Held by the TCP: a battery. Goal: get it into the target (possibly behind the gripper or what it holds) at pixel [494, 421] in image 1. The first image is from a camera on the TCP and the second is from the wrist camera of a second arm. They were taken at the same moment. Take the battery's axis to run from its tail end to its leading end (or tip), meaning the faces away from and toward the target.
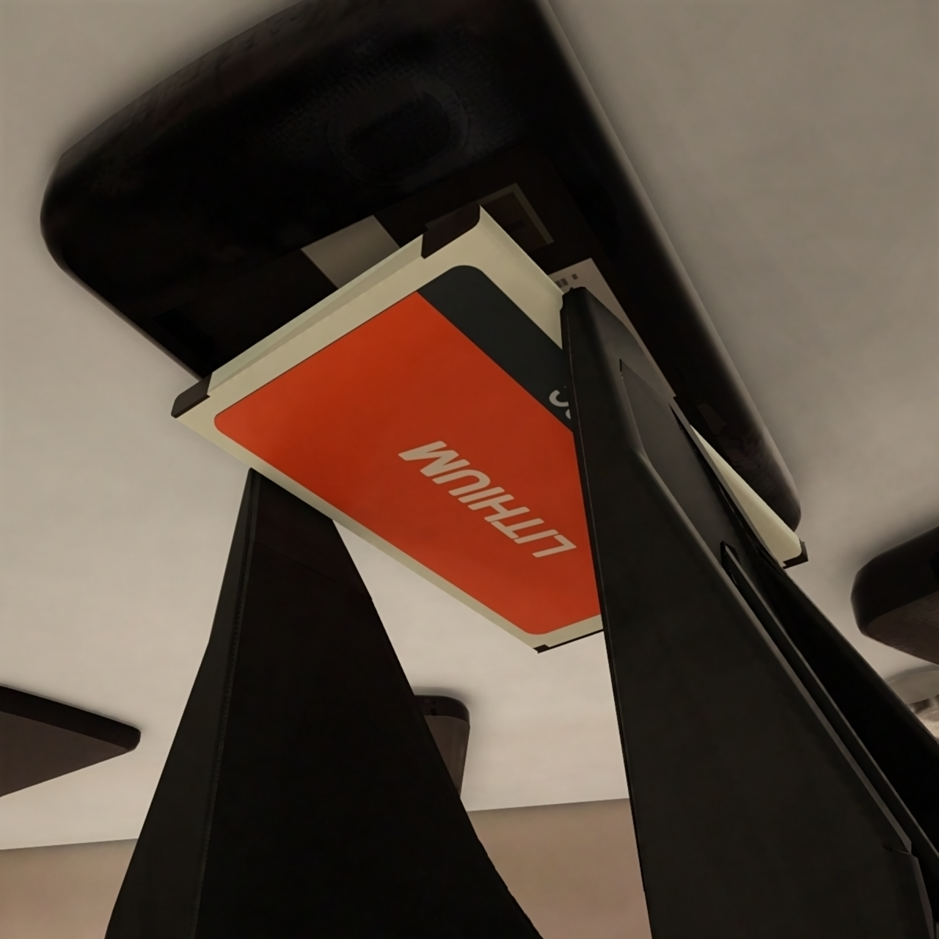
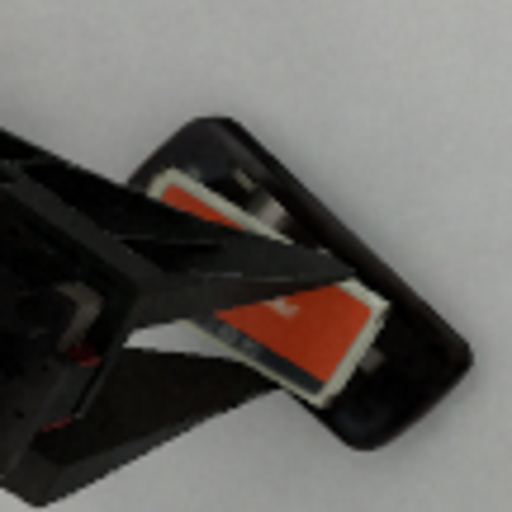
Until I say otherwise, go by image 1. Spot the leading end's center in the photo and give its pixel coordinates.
x=515, y=475
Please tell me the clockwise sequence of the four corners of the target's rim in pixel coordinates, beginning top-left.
x=147, y=317, x=538, y=133, x=755, y=500, x=469, y=581
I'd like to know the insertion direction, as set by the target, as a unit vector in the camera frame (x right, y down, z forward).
[-0.03, -0.83, 0.56]
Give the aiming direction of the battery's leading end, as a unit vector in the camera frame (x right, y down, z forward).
[0.03, -0.79, 0.62]
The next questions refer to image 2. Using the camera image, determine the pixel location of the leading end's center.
x=252, y=288
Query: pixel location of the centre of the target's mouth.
x=281, y=294
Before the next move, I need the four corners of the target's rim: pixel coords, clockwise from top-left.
x=233, y=160, x=417, y=335, x=327, y=420, x=145, y=252
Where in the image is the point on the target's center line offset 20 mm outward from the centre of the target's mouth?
x=230, y=308
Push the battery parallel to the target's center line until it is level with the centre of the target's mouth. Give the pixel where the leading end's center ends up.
x=269, y=284
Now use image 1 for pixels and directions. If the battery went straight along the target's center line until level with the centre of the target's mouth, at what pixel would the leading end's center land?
x=512, y=438
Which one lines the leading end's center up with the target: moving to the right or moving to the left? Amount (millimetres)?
Left, 3 mm
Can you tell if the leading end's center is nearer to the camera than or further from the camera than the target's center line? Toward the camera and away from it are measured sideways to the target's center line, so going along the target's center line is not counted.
Further
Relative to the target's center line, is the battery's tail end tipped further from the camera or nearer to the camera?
Nearer
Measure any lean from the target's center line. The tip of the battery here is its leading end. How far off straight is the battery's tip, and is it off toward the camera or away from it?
4°, away from the camera
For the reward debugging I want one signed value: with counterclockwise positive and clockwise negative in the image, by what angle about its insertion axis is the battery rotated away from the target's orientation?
10°
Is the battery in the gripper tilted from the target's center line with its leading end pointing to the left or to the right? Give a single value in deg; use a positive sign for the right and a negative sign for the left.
3
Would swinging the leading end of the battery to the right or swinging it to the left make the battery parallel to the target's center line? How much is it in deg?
Left, 3 degrees
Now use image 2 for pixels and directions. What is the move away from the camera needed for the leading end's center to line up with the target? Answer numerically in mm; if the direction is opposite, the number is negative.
-3
